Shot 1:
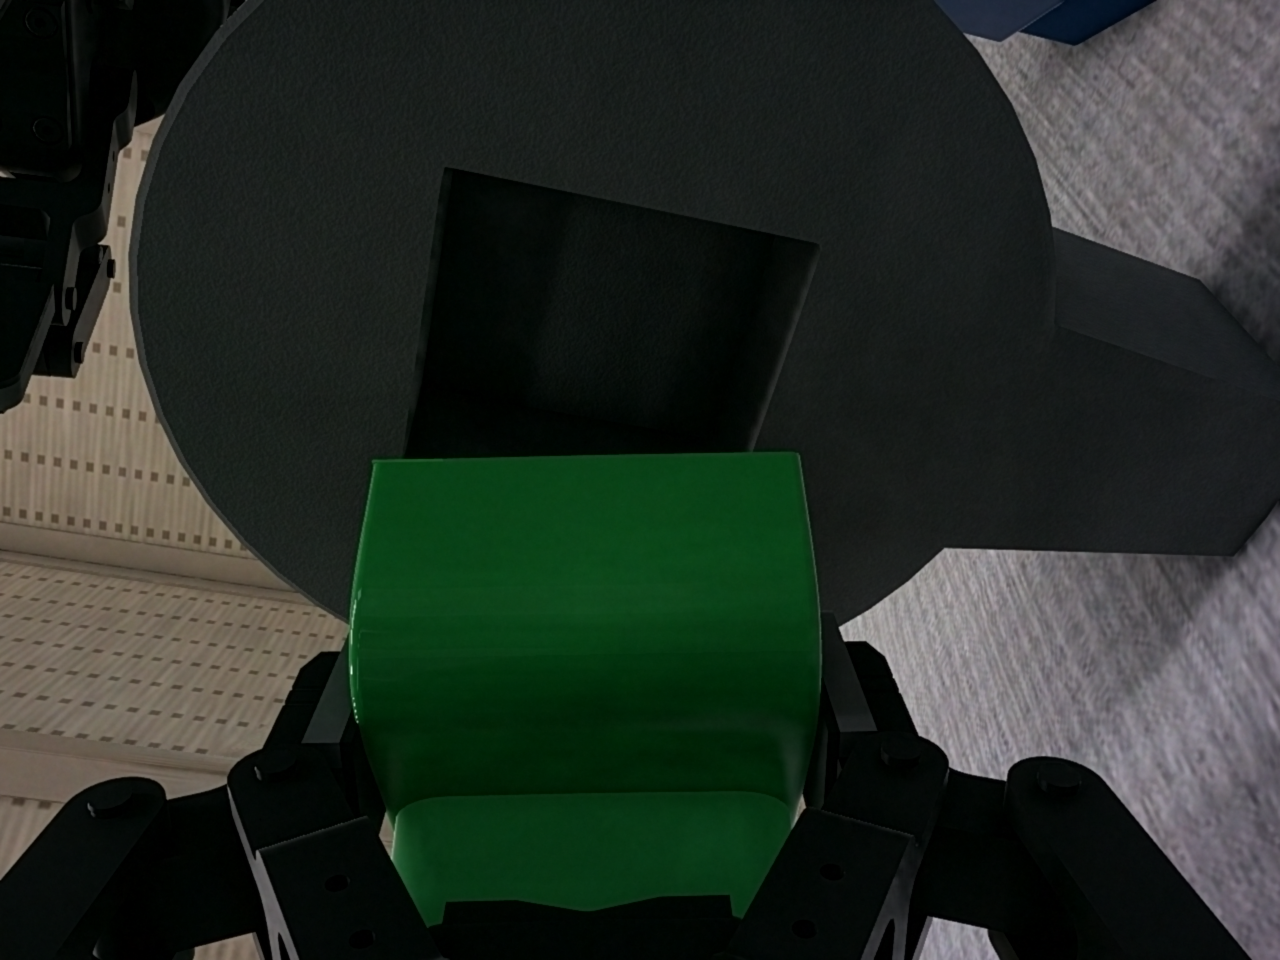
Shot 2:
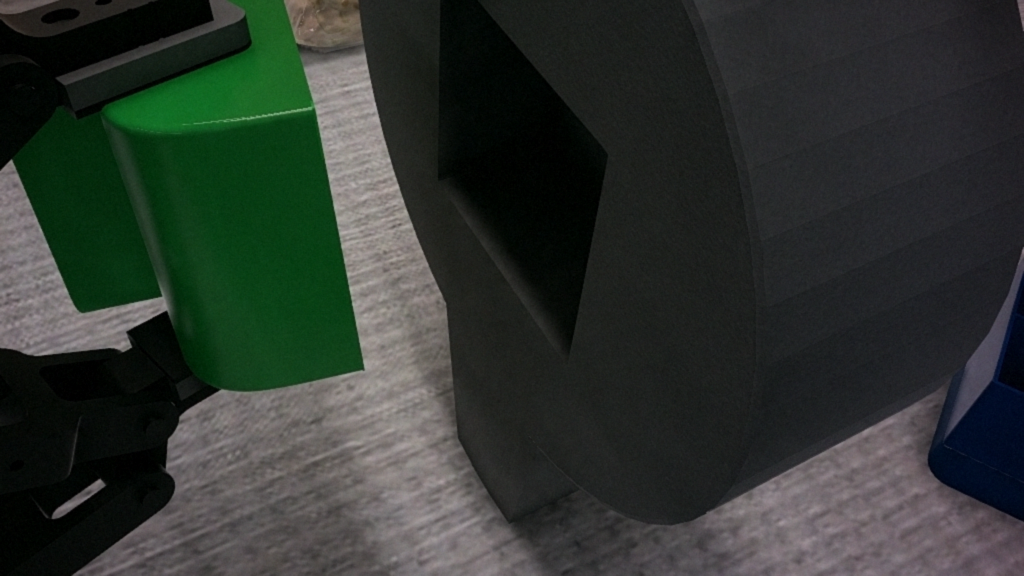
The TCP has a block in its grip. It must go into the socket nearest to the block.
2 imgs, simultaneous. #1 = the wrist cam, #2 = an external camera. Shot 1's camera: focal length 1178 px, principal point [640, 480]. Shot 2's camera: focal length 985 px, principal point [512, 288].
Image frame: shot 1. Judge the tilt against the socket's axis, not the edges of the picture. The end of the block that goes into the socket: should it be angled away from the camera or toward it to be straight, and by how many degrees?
Away from the camera, 13°

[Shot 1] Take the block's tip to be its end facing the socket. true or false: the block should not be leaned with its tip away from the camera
false

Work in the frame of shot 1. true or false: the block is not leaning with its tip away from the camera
true

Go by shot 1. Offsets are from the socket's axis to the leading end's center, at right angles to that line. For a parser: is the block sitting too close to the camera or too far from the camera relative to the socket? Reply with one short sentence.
It is too far from the camera.

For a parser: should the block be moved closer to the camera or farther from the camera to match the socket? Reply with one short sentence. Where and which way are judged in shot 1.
It should be moved closer to the camera.

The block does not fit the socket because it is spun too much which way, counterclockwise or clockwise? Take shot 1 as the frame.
counterclockwise
